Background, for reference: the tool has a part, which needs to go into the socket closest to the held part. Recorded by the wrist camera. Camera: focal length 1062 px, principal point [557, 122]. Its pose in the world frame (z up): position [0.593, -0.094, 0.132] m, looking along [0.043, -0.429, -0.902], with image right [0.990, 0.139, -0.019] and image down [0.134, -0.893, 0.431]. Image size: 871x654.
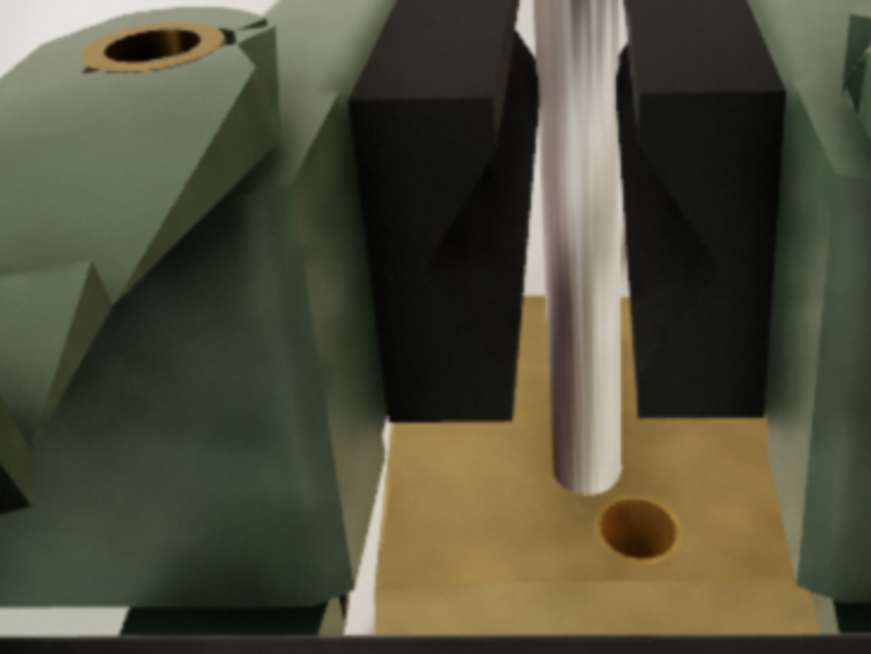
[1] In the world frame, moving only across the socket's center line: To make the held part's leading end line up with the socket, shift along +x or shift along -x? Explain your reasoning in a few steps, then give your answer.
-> Move right ≈ 7.0 mm, along [0.99, 0.08, 0.11]
Move farther from the camera ≈ -0.1 mm, along [0.11, 0.01, -0.99]
x: 7.0 × 0.99 + -0.1 × 0.11 = 6.9 mm
Answer: +x

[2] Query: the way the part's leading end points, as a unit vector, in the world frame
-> [0.17, -0.99, -0.01]

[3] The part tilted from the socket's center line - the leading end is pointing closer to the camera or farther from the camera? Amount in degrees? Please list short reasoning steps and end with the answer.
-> If it were straight, the part would be seen about 47° from end-on
It's seen about 46° from end-on
Its back end leans 47 - 46 = 1° closer to the camera, so its leading end points farther from the camera
Answer: Farther, 1°

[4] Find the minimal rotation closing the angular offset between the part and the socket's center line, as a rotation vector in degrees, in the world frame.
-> [-1, 0, -5]

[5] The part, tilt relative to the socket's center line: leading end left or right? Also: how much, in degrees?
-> Right, 5°

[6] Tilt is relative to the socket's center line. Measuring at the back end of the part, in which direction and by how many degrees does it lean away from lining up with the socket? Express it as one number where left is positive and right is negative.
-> +5°

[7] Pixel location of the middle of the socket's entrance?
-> [638, 528]

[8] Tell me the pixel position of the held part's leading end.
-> [586, 471]

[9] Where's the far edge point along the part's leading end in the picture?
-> [590, 447]

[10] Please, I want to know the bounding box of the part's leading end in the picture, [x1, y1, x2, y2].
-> [552, 447, 621, 497]

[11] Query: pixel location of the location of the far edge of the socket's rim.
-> [640, 499]

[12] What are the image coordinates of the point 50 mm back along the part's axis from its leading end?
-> [577, 94]

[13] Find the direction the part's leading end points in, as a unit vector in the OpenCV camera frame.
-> [0.03, 0.90, 0.44]

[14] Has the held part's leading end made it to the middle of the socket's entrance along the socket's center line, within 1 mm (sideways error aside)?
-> No

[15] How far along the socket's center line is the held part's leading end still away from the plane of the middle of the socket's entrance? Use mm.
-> 7.7 mm

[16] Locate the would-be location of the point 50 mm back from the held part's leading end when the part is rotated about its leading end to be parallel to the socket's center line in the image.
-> [624, 93]

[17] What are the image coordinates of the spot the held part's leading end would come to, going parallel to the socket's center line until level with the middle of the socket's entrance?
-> [582, 518]
